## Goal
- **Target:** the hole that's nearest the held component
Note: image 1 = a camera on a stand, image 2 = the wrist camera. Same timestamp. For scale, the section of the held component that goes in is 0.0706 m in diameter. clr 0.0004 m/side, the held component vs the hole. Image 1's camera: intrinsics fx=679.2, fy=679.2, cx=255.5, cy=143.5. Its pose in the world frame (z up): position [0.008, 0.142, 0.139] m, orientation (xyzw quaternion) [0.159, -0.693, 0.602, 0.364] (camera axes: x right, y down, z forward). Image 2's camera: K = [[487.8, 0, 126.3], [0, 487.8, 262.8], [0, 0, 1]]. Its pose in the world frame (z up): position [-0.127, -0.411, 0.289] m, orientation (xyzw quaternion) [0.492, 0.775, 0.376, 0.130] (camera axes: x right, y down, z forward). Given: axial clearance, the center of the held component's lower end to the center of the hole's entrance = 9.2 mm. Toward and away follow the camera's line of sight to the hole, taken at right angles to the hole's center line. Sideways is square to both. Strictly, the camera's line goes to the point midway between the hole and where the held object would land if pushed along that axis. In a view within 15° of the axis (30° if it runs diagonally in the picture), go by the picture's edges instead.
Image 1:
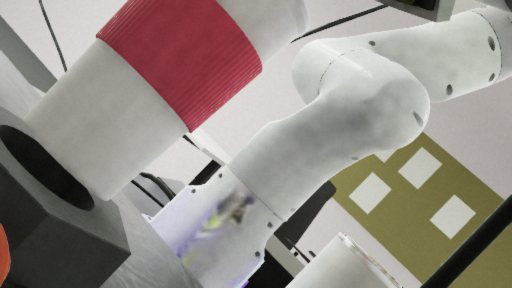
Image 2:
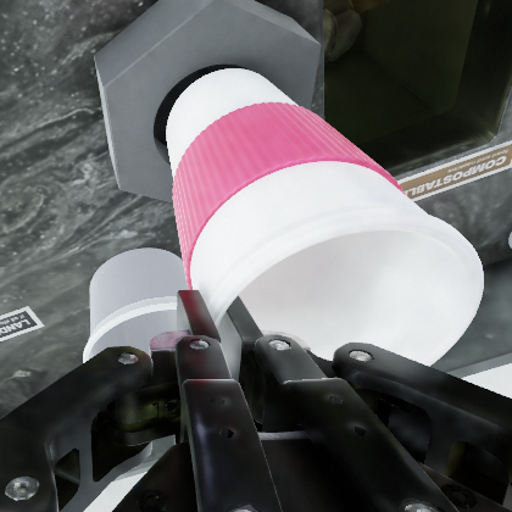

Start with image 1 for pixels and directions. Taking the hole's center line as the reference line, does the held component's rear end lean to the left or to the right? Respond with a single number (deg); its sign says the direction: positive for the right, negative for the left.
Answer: 2.2

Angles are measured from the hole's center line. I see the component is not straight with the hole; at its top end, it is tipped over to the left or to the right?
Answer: It is tipped to the right.

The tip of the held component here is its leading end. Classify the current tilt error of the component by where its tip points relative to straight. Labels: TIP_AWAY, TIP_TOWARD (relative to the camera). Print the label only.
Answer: TIP_TOWARD

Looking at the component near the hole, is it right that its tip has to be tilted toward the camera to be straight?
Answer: No

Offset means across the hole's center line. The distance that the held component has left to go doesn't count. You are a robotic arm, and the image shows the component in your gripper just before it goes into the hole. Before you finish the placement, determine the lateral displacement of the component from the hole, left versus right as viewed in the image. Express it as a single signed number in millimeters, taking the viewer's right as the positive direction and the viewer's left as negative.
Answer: +4.4 mm

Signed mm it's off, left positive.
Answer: -4.4 mm
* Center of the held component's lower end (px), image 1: (64, 161)
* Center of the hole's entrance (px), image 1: (48, 167)
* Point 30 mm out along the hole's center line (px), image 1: (83, 130)
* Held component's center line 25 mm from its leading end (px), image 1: (95, 131)
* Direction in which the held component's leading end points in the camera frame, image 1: [-0.70, 0.70, -0.13]
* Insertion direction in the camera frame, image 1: [-0.70, 0.72, 0.01]
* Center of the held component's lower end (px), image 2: (223, 127)
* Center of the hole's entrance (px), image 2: (212, 123)
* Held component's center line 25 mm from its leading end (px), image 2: (234, 146)
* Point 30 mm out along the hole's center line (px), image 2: (228, 151)
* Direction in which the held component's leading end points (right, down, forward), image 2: [-0.08, -0.63, 0.77]
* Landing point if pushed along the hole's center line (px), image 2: (219, 119)
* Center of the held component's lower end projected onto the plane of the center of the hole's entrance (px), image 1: (53, 173)
